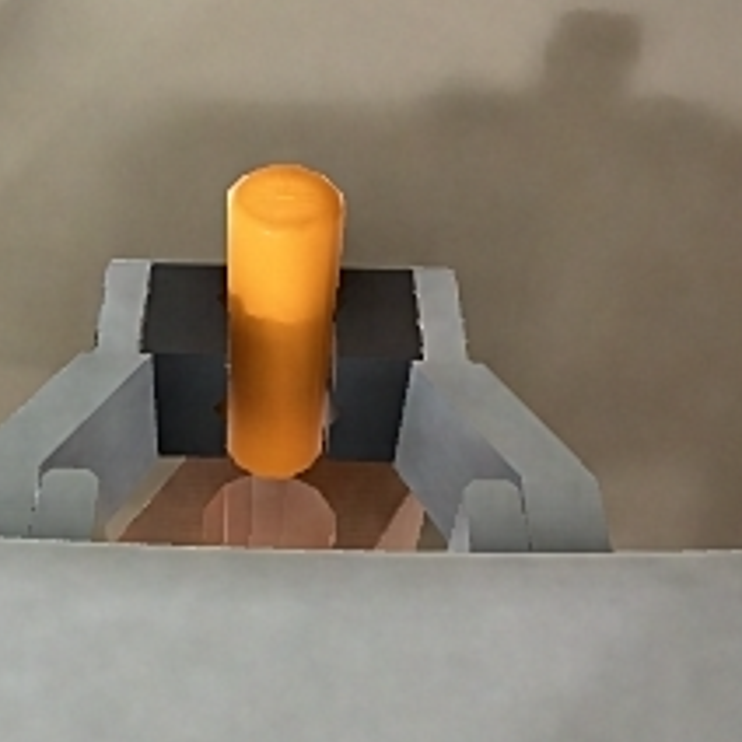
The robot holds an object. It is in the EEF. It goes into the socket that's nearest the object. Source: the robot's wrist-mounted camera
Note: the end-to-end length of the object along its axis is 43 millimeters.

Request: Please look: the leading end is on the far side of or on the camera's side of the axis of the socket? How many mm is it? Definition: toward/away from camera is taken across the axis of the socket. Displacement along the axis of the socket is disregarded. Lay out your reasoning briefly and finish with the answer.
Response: Leading end at (273, 446), socket at (269, 525)
Gap along the axis ≈ 6.3 mm
Pushed straight in, it lands at (271, 474)
Its miss has a component of 50.4 px away from the camera
Scale that way ≈ 5.88 px/mm
Offset = 50.4 / 5.88 = 8.6 mm
=> 8.6 mm to the far side
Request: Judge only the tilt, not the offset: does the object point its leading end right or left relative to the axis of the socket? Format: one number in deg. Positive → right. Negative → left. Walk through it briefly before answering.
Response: Leading end at (273, 446)
30 mm back along its center line: (282, 283)
If it were straight, that would be at (283, 281)
The difference has a component of 1.5 px left
At about 8.67 px/mm, that's 1.5 / 8.67 = 0.2 mm
Its back end leans asin(0.2 / 30) = 0° that way
=> 0
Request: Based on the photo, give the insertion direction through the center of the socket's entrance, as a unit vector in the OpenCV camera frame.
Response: [0.02, 0.70, 0.71]
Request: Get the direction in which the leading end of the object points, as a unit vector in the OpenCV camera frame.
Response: [0.03, 0.69, 0.72]
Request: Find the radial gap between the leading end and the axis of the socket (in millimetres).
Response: 8.6
